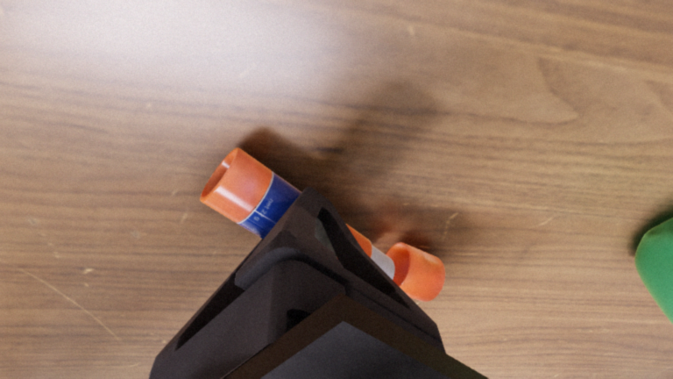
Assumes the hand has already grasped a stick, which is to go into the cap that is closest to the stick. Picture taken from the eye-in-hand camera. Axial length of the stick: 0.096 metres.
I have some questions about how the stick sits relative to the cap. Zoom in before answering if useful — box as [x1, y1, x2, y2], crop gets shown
[210, 129, 460, 379]
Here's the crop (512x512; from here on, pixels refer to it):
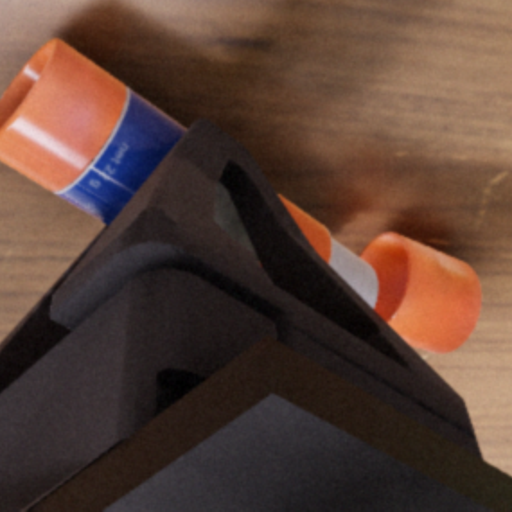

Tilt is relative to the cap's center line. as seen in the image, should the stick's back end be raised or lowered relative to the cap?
it should be lowered.

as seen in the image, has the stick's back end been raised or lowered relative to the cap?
it's been raised.

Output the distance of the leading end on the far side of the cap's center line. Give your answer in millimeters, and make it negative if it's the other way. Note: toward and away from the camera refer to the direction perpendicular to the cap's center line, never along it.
-4.7

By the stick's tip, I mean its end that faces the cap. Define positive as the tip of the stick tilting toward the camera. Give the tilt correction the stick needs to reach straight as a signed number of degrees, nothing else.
6

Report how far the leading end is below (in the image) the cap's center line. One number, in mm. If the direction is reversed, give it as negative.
+8.6

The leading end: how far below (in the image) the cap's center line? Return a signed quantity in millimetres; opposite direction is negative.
+8.6
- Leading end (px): [342, 303]
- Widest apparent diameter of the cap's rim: 96 px
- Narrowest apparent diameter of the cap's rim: 54 px
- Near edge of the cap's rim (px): [404, 289]
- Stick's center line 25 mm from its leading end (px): [271, 257]
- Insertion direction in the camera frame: [0.85, 0.37, 0.37]
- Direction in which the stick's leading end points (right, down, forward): [0.72, 0.54, 0.42]
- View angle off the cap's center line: 56 degrees
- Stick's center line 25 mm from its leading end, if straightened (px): [258, 274]
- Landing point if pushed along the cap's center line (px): [377, 315]
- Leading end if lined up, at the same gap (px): [343, 268]
